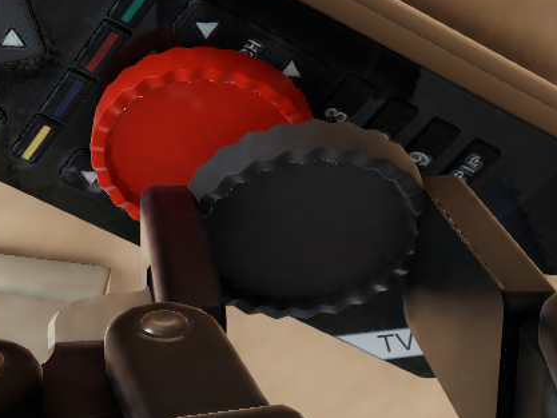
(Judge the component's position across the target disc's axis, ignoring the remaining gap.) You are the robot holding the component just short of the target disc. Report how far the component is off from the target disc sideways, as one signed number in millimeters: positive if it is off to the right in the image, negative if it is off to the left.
+13.3 mm

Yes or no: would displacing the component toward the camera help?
No

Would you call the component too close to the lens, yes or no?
Yes

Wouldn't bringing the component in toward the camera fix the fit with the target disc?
No

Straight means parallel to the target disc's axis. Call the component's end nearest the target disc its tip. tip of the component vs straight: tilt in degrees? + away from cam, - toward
-3.4°

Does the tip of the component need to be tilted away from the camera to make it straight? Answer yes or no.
yes

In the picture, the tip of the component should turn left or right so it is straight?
right

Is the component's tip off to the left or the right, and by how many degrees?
The left, 6.8°
